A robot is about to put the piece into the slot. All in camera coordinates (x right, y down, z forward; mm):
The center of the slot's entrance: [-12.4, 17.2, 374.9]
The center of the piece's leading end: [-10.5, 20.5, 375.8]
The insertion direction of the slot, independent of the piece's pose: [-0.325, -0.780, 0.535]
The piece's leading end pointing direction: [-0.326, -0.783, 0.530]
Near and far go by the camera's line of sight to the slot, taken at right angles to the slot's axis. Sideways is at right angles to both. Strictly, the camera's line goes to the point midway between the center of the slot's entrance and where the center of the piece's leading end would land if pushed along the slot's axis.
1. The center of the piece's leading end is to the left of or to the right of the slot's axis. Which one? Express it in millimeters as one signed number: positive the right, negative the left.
0.6

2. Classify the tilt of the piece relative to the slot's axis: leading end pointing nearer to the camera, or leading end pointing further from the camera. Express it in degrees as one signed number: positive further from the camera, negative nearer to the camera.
0

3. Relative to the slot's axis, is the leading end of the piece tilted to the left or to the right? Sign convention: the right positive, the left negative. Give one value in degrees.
0

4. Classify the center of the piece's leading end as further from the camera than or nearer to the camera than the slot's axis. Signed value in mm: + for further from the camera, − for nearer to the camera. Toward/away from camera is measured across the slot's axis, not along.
2.8
